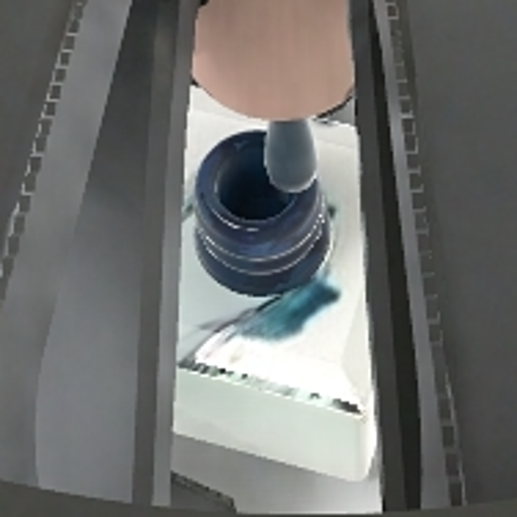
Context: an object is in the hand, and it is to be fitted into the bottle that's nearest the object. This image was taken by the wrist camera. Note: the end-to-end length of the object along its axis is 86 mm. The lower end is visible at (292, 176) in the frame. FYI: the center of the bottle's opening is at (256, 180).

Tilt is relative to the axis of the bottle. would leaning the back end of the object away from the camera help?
no
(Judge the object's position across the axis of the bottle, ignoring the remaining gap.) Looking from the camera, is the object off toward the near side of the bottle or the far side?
Near side
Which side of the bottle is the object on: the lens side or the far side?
the lens side
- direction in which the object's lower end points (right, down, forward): [-0.01, 0.44, 0.90]
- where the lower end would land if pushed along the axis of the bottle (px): (293, 194)
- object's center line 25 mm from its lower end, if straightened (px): (281, 43)
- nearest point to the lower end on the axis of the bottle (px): (253, 162)
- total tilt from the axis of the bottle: 1.6°
